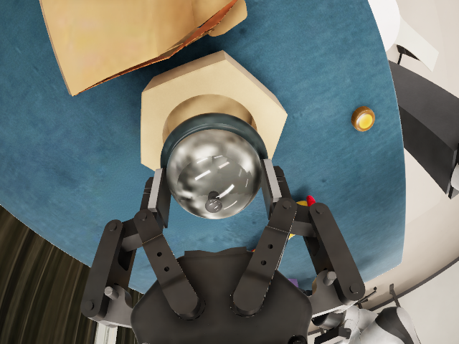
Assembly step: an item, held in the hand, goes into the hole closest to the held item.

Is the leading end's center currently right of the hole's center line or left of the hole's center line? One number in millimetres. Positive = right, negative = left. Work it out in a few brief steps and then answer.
Leading end at [214, 164], hole at [210, 139]
Gap along the axis ≈ 34.2 mm
Pushed straight in, it lands at [213, 141]
Its miss has a component of 3.3 px right
Scale that way ≈ 1.15 px/mm
Offset = 3.3 / 1.15 = 2.9 mm
Final answer: 2.9

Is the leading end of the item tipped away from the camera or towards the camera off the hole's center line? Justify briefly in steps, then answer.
If it were straight, the item would be seen about 37° from end-on
It's seen about 27° from end-on
Its tail end leans 37 - 27 = 10° towards the camera, so its leading end points away from the camera
Final answer: away

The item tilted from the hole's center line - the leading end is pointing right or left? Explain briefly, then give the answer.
Leading end at [214, 164]
50 mm back along its center line: [213, 204]
If it were straight, that would be at [216, 215]
The difference has a component of 2.4 px left
At about 1.71 px/mm, that's 2.4 / 1.71 = 1.4 mm
Its tail end leans asin(1.4 / 50) = 2° that way, so its leading end points right
Final answer: right

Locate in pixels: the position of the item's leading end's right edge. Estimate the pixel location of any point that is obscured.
[267, 164]

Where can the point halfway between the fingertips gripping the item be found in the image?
[213, 173]

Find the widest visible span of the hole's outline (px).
95 px

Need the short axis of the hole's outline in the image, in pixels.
82 px

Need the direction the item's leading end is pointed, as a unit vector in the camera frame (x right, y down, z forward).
[-0.05, -0.48, 0.88]

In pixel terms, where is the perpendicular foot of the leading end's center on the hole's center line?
[210, 162]

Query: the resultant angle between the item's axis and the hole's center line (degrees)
10°
